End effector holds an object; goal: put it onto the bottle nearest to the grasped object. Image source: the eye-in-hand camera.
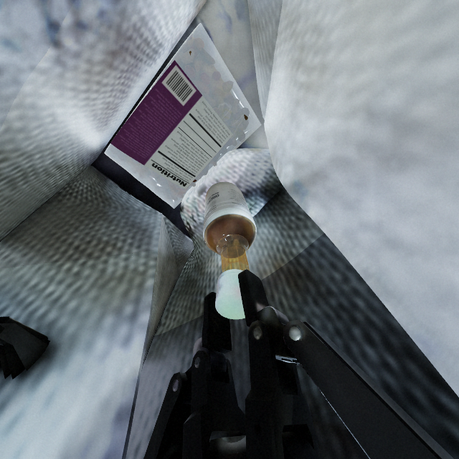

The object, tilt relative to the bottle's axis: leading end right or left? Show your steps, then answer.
Leading end at (234, 282)
20 mm back along its center line: (235, 303)
If it were straight, that would be at (237, 304)
The difference has a component of 2.0 px left
At about 1.32 px/mm, that's 2.0 / 1.32 = 1.5 mm
Its tail end leans asin(1.5 / 20) = 4° that way, so its leading end points right
=> right
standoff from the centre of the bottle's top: 8.4 mm
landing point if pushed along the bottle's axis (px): (233, 274)
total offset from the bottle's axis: 4.5 mm
